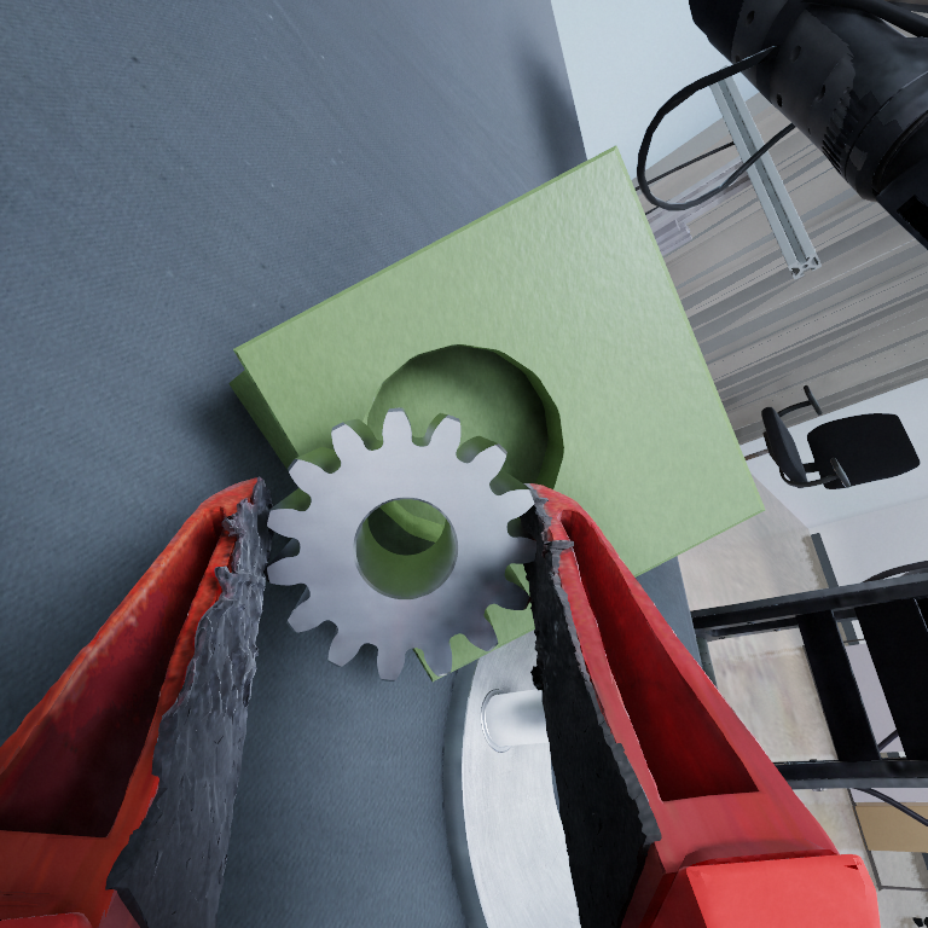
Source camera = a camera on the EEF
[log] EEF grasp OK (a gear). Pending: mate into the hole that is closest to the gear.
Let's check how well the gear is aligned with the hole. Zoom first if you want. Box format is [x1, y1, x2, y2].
[180, 330, 660, 810]
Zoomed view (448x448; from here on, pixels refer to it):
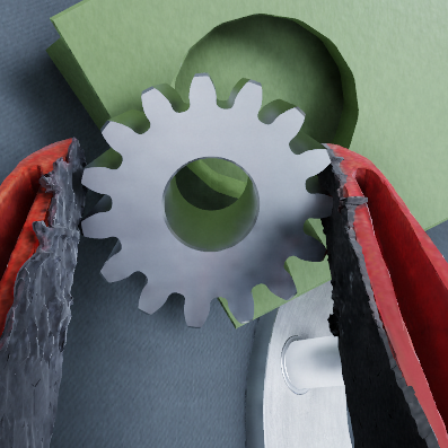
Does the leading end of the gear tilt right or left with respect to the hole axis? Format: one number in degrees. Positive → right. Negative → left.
-1
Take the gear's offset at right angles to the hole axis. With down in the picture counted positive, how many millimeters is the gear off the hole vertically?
11.3 mm
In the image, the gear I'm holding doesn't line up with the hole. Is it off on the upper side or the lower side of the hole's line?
lower
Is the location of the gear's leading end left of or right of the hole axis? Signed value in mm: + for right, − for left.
-12.0
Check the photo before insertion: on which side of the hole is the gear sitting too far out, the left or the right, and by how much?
The left, 12.0 mm
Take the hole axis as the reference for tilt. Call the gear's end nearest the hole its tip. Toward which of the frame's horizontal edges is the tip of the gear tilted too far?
Toward the bottom edge
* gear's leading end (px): (211, 174)
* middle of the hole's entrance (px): (264, 111)
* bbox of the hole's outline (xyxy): [168, 13, 358, 201]
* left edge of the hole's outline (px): (167, 112)
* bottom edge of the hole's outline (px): (264, 202)
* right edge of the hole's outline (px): (358, 110)
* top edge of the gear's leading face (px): (209, 72)
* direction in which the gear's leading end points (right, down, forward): [-0.09, -0.10, 0.99]
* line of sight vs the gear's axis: 11°
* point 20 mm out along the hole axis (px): (272, 129)
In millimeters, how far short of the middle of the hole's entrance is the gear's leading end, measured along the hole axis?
Hard to tell when looking along the axis: about 2 to 15 mm. A look from the side would settle it.
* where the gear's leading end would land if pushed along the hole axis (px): (212, 160)
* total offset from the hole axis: 16.5 mm
